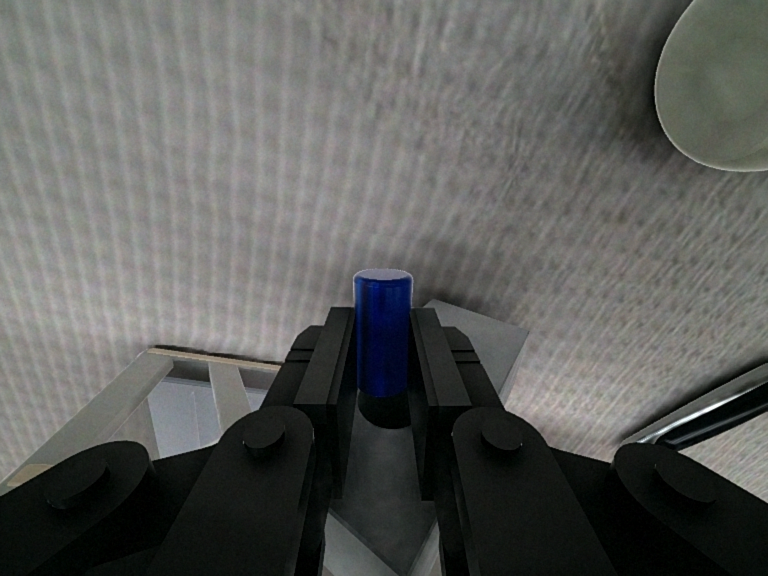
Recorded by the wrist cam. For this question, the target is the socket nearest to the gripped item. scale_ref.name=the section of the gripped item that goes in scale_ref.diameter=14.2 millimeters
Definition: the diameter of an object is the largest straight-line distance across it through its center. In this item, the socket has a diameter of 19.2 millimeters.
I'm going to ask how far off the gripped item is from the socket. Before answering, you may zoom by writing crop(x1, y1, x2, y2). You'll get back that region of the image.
crop(280, 210, 520, 450)
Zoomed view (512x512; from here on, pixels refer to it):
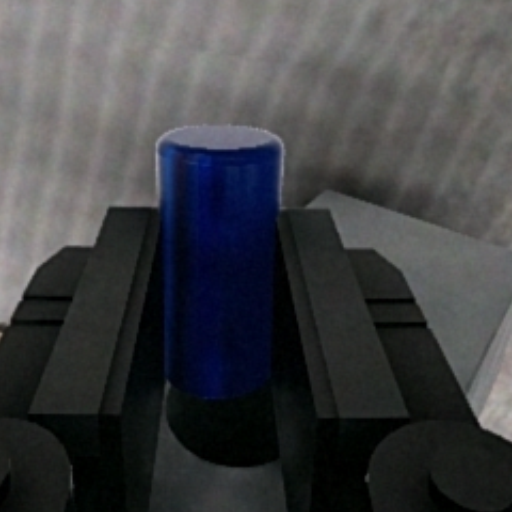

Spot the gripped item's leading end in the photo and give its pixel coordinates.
(217, 366)

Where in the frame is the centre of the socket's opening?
(237, 404)

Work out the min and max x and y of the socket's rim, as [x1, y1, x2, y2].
[164, 353, 309, 467]

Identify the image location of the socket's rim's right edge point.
(310, 408)

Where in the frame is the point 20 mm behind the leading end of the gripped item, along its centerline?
(219, 219)

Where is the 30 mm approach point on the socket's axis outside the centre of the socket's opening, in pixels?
(247, 211)

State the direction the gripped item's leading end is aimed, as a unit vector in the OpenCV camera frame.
[-0.01, 0.96, 0.27]

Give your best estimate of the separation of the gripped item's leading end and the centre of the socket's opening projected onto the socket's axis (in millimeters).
7.1 mm

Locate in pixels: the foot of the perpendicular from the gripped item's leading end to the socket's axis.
(239, 364)

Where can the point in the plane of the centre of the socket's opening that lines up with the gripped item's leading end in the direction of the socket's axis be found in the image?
(215, 406)

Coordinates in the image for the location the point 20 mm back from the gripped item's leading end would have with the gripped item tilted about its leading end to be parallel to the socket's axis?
(221, 234)

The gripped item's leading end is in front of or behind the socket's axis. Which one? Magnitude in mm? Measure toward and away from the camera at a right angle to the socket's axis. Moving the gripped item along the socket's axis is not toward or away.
In front, 0.4 mm

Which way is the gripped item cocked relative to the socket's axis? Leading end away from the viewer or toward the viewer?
Toward

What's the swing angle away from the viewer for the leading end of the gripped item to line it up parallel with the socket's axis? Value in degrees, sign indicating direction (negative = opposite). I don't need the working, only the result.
11
